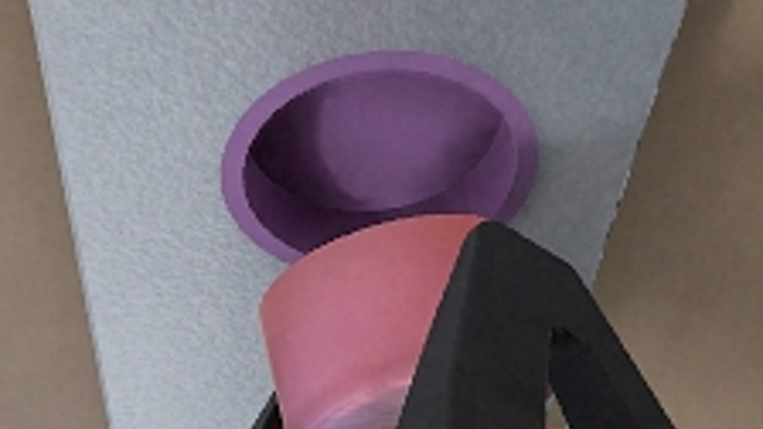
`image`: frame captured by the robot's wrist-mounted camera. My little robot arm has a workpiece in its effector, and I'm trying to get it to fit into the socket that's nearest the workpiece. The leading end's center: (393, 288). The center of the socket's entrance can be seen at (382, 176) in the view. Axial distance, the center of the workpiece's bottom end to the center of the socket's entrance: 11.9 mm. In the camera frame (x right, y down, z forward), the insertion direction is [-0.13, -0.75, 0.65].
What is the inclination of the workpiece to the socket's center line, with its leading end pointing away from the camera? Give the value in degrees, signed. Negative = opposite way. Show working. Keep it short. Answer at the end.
Leading end at (393, 288)
10 mm back along its center line: (415, 362)
If it were straight, that would be at (402, 355)
The difference has a component of 11.9 px away from the camera
At about 5.14 px/mm, that's 11.9 / 5.14 = 2.3 mm
Its back end leans asin(2.3 / 10) = 13° that way, so its leading end points towards the camera
So: -13

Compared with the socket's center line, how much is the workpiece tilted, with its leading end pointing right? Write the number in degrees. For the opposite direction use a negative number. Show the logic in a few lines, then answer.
Leading end at (393, 288)
10 mm back along its center line: (415, 362)
If it were straight, that would be at (402, 355)
The difference has a component of 11.4 px right
At about 8.71 px/mm, that's 11.4 / 8.71 = 1.3 mm
Its back end leans asin(1.3 / 10) = 7° that way, so its leading end points left
So: -7

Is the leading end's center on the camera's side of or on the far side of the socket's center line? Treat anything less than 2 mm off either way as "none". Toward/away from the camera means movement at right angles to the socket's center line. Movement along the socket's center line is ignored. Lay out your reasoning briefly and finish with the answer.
Leading end at (393, 288), socket at (382, 176)
Gap along the axis ≈ 11.9 mm
Pushed straight in, it lands at (382, 217)
Its miss has a component of 40.8 px away from the camera
Scale that way ≈ 5.66 px/mm
Offset = 40.8 / 5.66 = 7.2 mm
So: far side

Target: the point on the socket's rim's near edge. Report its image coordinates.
(366, 68)

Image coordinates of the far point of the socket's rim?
(394, 265)
